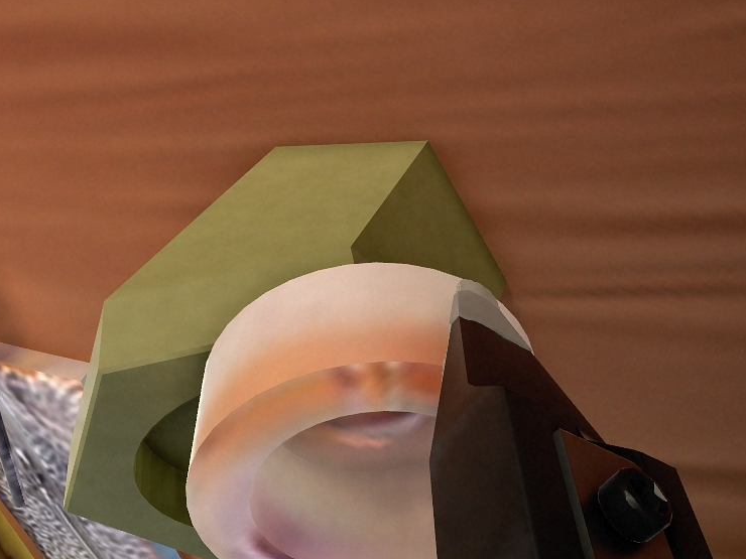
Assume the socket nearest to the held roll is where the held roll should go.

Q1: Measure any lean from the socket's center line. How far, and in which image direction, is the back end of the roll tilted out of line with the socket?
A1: 6° to the left

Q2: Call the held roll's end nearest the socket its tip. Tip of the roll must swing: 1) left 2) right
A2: 1

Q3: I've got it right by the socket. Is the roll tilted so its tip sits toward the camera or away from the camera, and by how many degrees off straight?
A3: Tip away from the camera, 8°

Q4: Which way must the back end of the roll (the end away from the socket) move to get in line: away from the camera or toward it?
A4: Away from the camera

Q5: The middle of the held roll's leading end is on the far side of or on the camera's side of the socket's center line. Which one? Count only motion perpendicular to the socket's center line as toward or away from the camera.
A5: camera's side
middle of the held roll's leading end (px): x=371, y=397
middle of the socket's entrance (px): x=282, y=463
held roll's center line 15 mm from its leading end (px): x=377, y=477
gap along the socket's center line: 6.7 mm
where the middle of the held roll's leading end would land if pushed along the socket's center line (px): x=363, y=362
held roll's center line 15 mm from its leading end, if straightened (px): x=389, y=485
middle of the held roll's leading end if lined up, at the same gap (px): x=286, y=497
